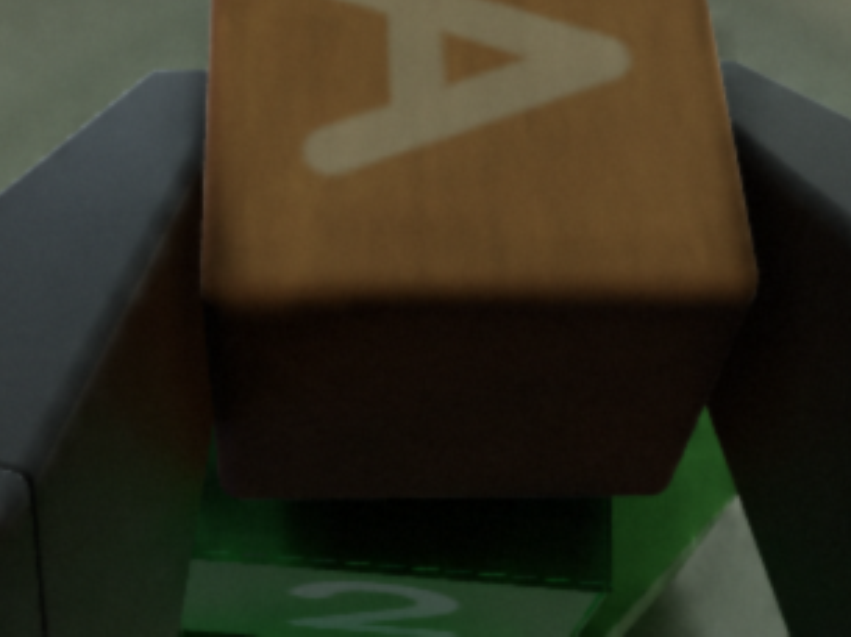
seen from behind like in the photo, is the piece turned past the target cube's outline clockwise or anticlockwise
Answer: anticlockwise
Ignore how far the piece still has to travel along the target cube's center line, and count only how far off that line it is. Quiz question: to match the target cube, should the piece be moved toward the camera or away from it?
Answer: Toward it
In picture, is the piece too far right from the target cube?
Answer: Yes
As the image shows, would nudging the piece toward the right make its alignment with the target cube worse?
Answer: Yes
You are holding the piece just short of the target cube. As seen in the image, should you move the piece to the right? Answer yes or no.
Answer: No
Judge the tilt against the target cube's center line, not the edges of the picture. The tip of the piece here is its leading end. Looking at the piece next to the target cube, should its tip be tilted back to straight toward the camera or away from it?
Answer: Its tip should be tilted back away from the camera.
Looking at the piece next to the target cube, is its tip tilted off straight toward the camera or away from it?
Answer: Its tip is tilted off toward the camera.
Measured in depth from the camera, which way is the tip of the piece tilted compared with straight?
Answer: Toward the camera
